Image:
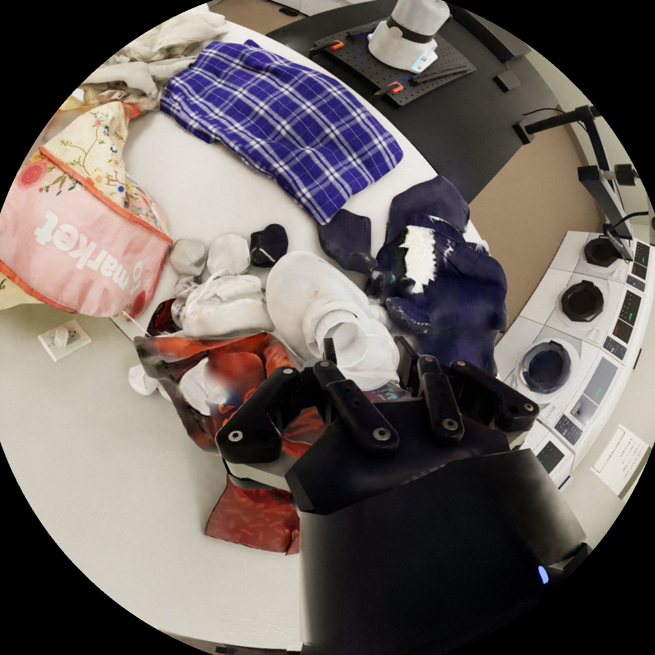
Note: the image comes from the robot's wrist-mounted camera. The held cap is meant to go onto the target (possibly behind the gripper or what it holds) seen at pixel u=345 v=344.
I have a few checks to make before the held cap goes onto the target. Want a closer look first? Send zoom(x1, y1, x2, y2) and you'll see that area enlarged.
zoom(290, 270, 420, 400)
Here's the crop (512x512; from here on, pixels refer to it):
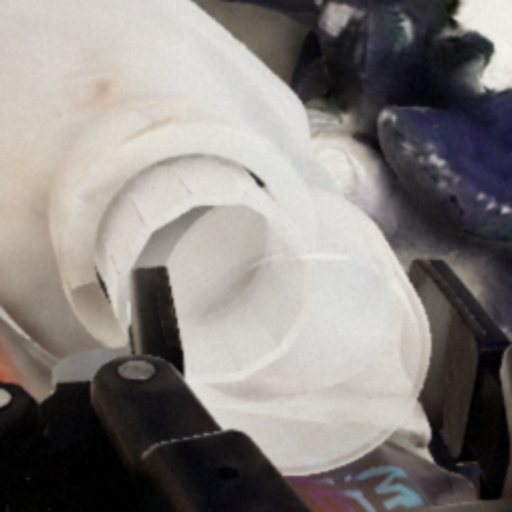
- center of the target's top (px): x=218, y=292
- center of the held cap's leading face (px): x=280, y=301
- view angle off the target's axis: 25°
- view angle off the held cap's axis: 28°
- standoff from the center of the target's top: 8.2 mm
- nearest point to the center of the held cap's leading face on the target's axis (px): x=228, y=308
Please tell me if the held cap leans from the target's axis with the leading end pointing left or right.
right
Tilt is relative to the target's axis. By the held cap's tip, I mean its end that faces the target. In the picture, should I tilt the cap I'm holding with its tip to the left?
Yes
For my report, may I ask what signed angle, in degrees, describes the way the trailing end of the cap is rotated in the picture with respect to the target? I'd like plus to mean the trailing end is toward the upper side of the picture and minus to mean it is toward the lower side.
-4°
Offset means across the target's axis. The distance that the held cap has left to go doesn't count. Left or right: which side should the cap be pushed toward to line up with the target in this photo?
left
